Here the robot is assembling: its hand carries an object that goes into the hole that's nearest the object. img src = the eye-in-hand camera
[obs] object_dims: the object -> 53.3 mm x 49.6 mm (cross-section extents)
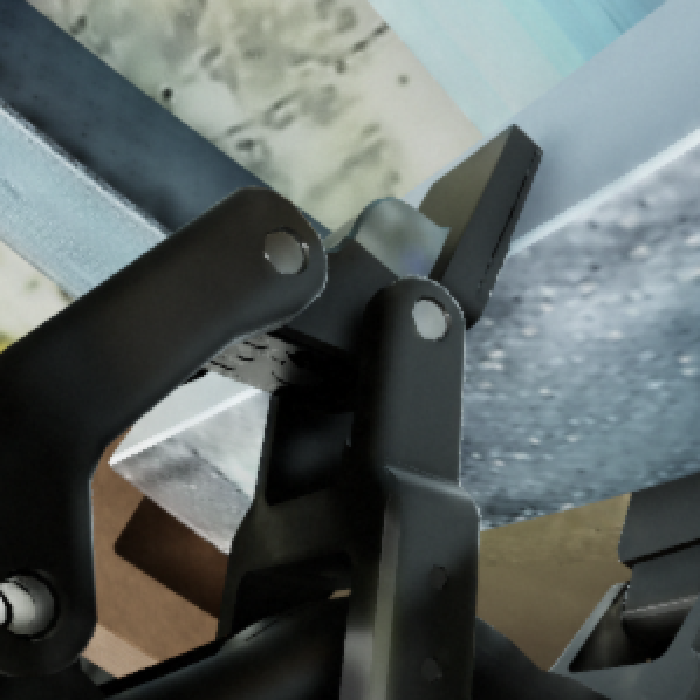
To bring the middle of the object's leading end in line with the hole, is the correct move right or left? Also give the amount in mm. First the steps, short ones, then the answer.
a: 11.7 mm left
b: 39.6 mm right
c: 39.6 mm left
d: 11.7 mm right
Leading end at (225, 455), hole at (222, 535)
Gap along the axis ≈ 25.5 mm
Pushed straight in, it lands at (192, 480)
Its miss has a component of 35.7 px left
Scale that way ≈ 3.06 px/mm
Offset = 35.7 / 3.06 = 11.7 mm
=> d

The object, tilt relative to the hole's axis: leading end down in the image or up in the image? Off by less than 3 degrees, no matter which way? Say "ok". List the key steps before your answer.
Leading end at (225, 455)
50 mm back along its center line: (314, 418)
If it were straight, that would be at (307, 393)
The difference has a component of 22.0 px down in the image
At about 3.64 px/mm, that's 22.0 / 3.64 = 6.0 mm
Its back end leans asin(6.0 / 50) = 7° that way, so its leading end points up in the image
=> Up

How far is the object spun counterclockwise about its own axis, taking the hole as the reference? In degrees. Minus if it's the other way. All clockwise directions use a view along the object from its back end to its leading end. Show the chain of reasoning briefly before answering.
Across its leading end, its midline runs from (153, 398) to (294, 508)
Matched to the hole, that would run from (152, 399) to (295, 507)
So it's rolled about 1° clockwise
=> -1

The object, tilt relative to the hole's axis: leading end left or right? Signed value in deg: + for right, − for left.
-3

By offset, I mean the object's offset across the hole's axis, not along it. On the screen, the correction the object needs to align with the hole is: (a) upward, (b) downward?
(b) downward

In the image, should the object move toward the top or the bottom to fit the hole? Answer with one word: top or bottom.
bottom
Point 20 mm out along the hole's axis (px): (250, 519)
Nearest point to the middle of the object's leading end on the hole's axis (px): (258, 515)
